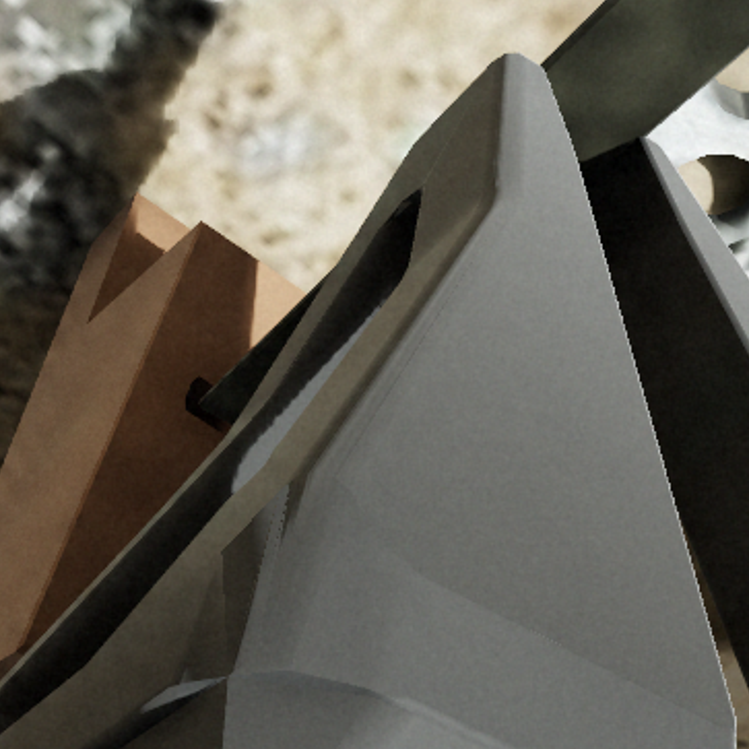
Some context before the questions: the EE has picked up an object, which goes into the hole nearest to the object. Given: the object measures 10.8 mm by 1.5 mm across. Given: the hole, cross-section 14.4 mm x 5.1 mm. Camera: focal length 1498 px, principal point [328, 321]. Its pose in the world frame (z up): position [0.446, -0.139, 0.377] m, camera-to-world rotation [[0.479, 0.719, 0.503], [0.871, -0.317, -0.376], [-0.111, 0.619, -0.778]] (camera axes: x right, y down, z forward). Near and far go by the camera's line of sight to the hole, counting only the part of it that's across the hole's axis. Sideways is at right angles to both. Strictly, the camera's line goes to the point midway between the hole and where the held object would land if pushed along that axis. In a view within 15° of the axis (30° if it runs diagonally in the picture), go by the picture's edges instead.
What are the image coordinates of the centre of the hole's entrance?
[239, 423]
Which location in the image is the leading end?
[240, 425]
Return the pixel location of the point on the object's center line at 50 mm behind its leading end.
[517, 171]
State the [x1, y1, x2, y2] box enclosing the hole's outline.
[181, 373, 294, 472]
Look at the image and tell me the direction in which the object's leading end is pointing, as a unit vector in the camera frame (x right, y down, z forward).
[-0.51, 0.48, 0.71]
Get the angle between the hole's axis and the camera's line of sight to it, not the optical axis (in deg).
41 degrees
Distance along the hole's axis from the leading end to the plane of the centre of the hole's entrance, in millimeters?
6.8 mm
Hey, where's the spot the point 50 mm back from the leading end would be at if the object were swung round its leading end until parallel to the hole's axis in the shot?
[552, 207]
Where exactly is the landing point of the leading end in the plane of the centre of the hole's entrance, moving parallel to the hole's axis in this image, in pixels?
[208, 448]
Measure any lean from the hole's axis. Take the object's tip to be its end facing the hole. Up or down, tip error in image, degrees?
Down 5°
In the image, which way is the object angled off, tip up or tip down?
Tip down
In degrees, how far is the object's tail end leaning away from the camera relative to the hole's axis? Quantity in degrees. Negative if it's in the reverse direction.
-1
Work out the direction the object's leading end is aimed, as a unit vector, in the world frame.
[0.46, -0.87, -0.19]
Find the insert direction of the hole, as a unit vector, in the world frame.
[0.38, -0.90, -0.22]
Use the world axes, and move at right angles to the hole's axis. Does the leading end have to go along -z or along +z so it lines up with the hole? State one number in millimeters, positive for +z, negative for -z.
-5.2
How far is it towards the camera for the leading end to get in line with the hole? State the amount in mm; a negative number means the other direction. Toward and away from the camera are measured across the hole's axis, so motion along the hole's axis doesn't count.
-5.9
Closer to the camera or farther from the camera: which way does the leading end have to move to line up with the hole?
farther
